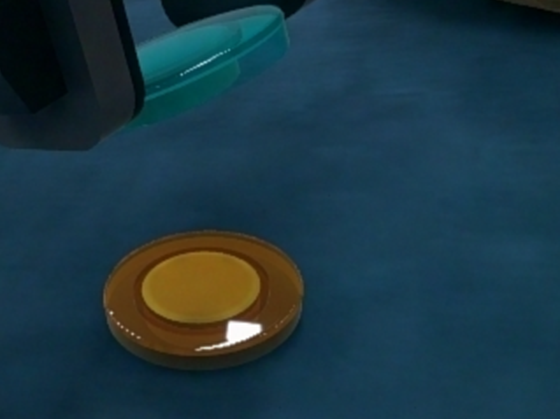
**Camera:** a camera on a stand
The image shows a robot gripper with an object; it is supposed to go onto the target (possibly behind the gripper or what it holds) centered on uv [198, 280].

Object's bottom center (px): x=168, y=99
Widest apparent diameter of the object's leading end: 253 px
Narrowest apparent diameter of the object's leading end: 56 px
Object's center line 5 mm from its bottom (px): x=156, y=60
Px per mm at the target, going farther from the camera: 3.9
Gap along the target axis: 32.0 mm
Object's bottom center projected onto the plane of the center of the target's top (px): x=181, y=295

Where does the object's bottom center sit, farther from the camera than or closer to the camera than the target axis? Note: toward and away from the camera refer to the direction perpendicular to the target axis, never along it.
Closer

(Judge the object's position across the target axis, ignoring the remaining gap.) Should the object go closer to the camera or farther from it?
Farther

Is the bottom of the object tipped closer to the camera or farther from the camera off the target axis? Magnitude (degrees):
Closer, 11°

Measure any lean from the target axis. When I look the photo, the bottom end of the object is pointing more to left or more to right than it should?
right

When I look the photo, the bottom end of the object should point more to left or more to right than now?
left
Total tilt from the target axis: 18°
